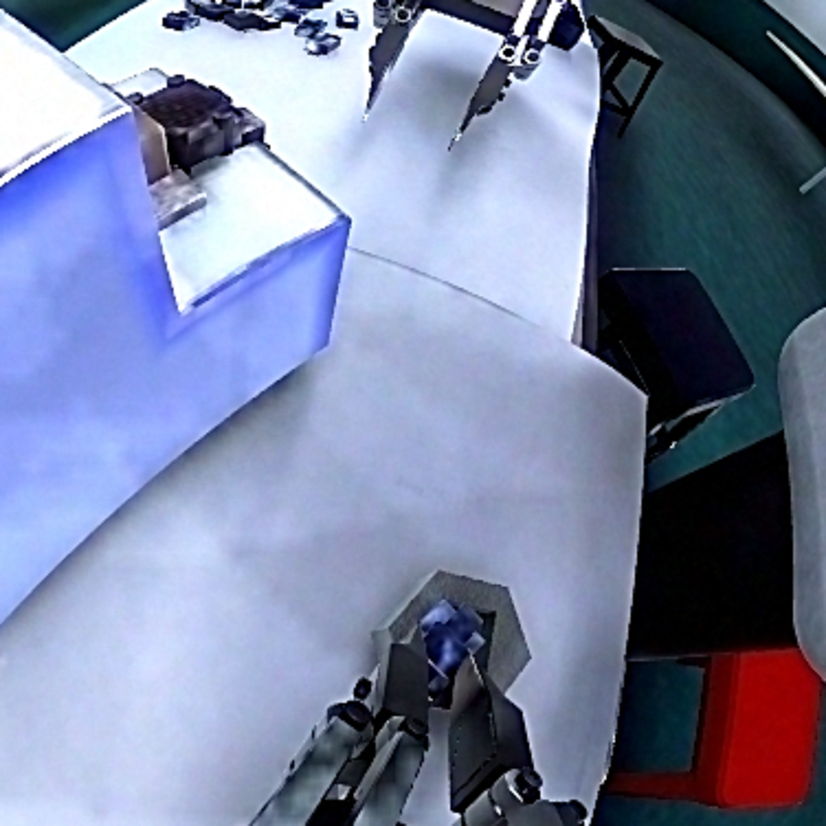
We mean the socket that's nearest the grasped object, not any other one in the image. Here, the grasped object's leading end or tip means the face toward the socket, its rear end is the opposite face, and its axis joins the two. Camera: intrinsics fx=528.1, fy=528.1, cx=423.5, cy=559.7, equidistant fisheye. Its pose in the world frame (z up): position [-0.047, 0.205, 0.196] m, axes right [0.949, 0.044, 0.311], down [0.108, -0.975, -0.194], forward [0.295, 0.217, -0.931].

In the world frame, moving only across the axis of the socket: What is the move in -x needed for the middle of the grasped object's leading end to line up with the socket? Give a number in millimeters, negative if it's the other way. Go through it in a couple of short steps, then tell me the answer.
Move down in the image ≈ -1.0 mm, along [0.16, -0.99, 0.00]
Move away from the camera ≈ 12.4 mm, along [0.99, 0.16, 0.00]
x: -1.0 × 0.16 + 12.4 × 0.99 = 12.1 mm
So: -12.1
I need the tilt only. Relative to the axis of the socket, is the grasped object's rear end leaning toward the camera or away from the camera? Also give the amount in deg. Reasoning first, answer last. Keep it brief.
If it were straight, the grasped object would be seen about 19° from end-on
It's seen about 19° from end-on
Its rear end leans 19 - 19 = 0°
So: 0 deg
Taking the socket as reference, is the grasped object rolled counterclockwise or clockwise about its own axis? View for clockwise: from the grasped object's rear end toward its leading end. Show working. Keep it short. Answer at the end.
Across its leading end, its midline runs from (410, 630) to (449, 670)
Matched to the socket, that would run from (402, 645) to (456, 656)
So it's rolled about 33° clockwise
So: clockwise
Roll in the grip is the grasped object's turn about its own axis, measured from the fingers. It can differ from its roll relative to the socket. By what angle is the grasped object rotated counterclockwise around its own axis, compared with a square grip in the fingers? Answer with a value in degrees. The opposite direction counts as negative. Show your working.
Across its leading end, its midline runs from (410, 630) to (449, 670)
Square in the fingers, that would run from (405, 637) to (454, 663)
So it's rolled about 17° clockwise
So: -17
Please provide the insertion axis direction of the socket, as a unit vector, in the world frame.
[0.00, 0.00, -1.00]
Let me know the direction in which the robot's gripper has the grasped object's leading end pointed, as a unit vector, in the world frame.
[-0.01, -0.01, -1.00]
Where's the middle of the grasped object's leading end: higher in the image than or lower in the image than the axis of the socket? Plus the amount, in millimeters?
lower, 1.0 mm
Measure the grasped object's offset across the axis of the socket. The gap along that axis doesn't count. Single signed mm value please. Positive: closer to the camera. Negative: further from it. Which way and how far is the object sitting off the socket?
12.4
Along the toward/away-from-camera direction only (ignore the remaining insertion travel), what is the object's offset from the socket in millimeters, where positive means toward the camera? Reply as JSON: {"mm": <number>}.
{"mm": 12.4}
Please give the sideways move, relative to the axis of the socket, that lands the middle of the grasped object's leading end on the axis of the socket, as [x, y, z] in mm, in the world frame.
[12.1, 3.0, 0.0]
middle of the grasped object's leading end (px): (430, 650)
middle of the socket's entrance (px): (464, 644)
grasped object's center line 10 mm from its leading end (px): (440, 649)
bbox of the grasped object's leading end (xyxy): [383, 603, 474, 699]
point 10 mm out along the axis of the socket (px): (476, 642)
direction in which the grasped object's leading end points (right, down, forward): [-0.32, 0.20, 0.93]
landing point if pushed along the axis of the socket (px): (429, 650)
